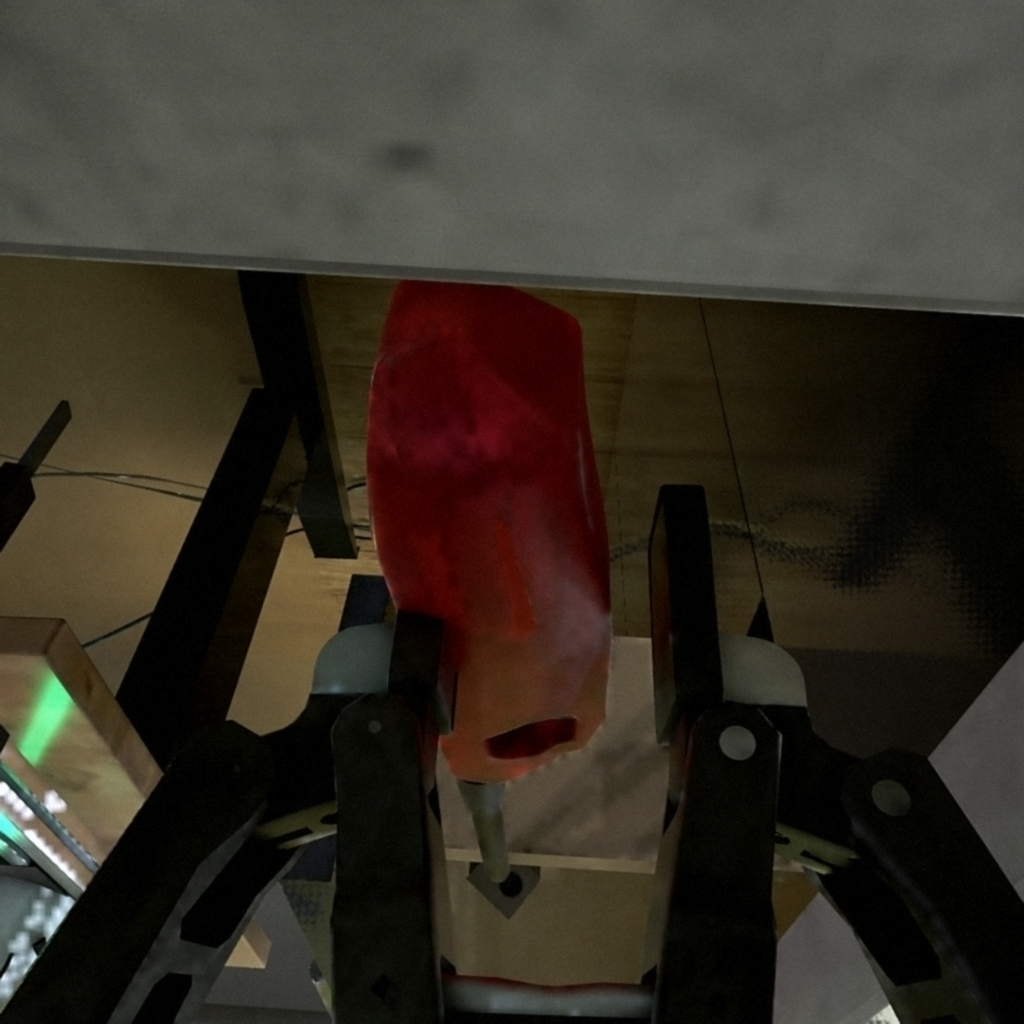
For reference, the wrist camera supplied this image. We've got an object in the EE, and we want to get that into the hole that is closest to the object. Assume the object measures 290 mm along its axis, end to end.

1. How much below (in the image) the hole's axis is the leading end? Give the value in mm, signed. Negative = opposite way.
+0.7

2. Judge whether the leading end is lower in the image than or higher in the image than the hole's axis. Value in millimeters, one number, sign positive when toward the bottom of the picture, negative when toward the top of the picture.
+0.7

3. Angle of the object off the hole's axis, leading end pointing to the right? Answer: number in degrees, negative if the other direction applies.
+1

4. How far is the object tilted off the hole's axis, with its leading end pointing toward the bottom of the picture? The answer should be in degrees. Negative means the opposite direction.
+8

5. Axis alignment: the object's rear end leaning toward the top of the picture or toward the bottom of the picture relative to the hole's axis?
up

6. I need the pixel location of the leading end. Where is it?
(497, 869)

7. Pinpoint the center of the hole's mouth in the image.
(510, 883)

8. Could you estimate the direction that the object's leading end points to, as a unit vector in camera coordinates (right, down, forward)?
[0.02, 0.58, 0.82]

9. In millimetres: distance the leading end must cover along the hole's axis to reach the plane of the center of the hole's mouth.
Hard to tell from nearly end-on: probably 125 to 177 mm. A look from the side would help.

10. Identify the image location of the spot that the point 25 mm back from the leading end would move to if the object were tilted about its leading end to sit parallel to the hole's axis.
(496, 865)

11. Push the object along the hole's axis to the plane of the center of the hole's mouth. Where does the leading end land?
(501, 885)
